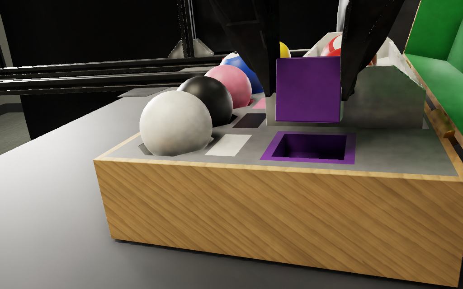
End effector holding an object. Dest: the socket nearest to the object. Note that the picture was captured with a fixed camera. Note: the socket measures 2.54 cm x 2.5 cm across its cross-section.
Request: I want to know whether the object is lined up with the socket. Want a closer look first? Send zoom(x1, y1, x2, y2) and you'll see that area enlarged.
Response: zoom(180, 20, 360, 200)
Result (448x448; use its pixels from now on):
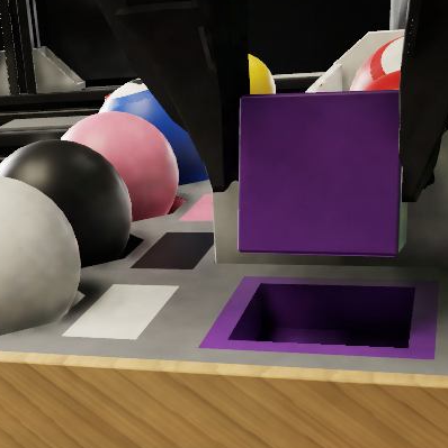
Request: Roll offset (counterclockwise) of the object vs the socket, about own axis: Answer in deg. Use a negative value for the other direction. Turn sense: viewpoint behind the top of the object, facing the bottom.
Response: +1
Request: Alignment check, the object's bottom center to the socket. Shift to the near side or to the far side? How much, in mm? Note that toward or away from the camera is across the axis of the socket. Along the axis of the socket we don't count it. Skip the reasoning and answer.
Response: 0.2 mm to the near side
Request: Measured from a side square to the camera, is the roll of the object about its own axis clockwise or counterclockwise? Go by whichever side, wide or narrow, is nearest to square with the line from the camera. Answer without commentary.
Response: clockwise
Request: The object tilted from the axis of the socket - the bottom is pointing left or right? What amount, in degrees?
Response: 2 degrees left
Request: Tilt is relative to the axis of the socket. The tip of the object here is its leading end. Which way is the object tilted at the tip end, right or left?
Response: Left
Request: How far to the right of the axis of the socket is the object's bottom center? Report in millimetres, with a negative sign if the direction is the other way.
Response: +0.1
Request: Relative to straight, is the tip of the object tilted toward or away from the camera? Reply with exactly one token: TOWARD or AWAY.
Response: TOWARD
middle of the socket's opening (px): (325, 312)
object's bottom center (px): (325, 249)
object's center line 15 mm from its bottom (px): (328, 147)
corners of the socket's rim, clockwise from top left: (260, 283), (417, 287), (407, 348), (224, 339)
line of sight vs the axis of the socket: 69 degrees
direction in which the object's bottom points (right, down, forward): [0.00, 0.99, 0.14]
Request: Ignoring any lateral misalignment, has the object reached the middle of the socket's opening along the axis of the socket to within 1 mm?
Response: no
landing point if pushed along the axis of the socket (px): (326, 311)
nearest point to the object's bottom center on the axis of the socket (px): (324, 250)
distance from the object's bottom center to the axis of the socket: 0.2 mm
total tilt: 13 degrees
